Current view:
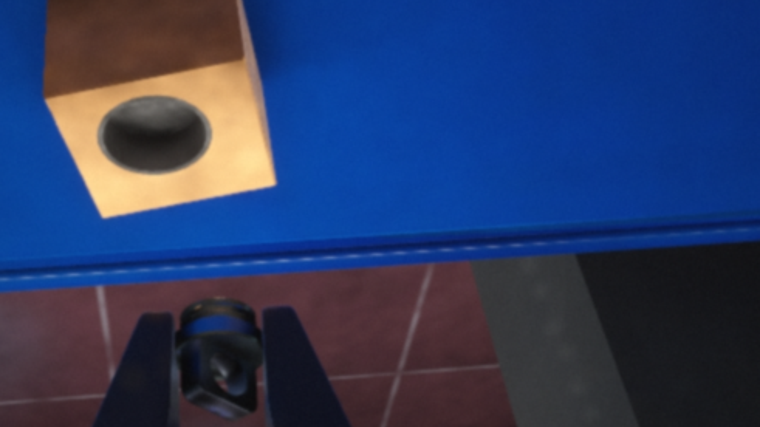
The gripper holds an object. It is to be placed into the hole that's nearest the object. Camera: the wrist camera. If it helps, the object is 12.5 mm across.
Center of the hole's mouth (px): (155, 136)
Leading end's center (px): (218, 317)
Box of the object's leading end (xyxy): [180, 295, 255, 337]
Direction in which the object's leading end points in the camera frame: [-0.05, -0.79, 0.61]
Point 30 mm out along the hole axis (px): (162, 287)
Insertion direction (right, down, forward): [-0.11, -0.78, 0.61]
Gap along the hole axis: 40.2 mm
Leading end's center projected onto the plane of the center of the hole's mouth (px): (198, 105)
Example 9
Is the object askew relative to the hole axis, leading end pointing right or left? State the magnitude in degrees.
3° right
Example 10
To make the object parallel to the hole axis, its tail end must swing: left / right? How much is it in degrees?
3° right
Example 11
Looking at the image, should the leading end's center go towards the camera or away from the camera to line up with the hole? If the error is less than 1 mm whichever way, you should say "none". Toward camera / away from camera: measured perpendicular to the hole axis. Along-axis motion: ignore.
Away
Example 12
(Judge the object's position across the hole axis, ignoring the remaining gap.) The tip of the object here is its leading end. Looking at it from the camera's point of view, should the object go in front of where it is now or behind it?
behind
